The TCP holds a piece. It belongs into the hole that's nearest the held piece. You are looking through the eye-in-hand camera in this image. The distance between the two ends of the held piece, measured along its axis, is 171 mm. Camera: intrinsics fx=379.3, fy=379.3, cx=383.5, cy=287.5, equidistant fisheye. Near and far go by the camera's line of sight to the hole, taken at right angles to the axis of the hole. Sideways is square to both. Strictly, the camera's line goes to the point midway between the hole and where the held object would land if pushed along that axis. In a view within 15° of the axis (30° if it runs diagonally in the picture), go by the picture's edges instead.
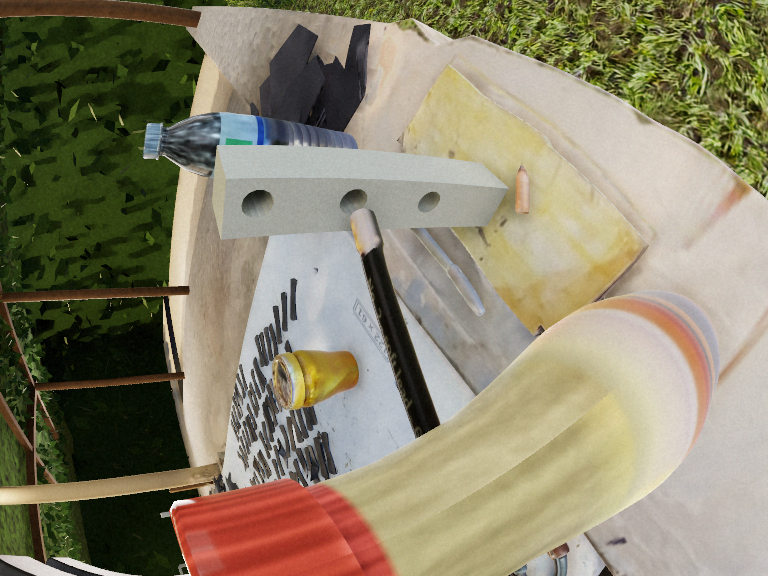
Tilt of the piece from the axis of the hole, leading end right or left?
right
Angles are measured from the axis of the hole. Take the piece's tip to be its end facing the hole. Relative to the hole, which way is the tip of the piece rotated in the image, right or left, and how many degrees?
Right, 12 degrees
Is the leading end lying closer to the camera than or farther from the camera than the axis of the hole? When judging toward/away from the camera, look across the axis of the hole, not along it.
farther
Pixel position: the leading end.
[362, 216]
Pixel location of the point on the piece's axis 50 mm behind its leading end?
[391, 308]
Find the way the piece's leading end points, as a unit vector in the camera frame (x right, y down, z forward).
[-0.25, -0.80, 0.55]
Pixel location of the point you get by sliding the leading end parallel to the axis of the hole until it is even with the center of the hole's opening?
[353, 204]
